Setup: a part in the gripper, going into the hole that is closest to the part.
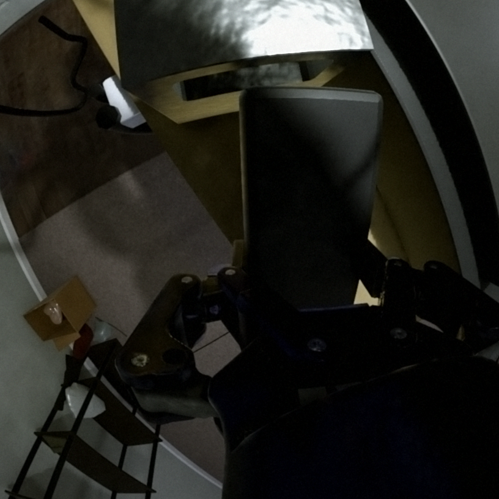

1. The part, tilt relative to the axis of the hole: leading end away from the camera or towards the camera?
Towards

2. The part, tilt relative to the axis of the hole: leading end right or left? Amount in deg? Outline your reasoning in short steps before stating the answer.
Leading end at [309, 87]
50 mm back along its center line: [307, 187]
If it were straight, that would be at [328, 190]
The difference has a component of 19.4 px left
At about 2.01 px/mm, that's 19.4 / 2.01 = 9.7 mm
Its back end leans asin(9.7 / 50) = 11° that way, so its leading end points right
Answer: Right, 11°

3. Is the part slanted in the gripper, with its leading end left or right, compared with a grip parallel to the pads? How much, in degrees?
Left, 1°

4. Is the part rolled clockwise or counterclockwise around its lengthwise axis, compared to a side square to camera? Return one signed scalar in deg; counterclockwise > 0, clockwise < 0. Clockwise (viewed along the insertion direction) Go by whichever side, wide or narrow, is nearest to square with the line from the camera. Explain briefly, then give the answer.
Across its leading end, its midline runs from [242, 86] to [368, 91]
Square to the camera, that would run from [244, 87] to [374, 91]
So it's rolled about 16° clockwise
Answer: -16

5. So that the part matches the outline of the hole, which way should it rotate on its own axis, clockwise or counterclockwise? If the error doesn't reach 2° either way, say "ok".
ok

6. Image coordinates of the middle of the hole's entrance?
[252, 79]

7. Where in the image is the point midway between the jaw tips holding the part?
[299, 251]

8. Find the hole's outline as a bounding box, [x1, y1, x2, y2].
[169, 58, 337, 102]

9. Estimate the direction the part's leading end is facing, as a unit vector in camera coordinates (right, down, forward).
[-0.02, -0.91, -0.41]

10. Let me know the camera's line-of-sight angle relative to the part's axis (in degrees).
88°

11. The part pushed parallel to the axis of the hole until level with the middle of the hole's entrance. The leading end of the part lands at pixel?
[305, 71]

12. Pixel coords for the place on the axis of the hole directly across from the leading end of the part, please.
[255, 95]

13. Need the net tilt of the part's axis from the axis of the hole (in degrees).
15°
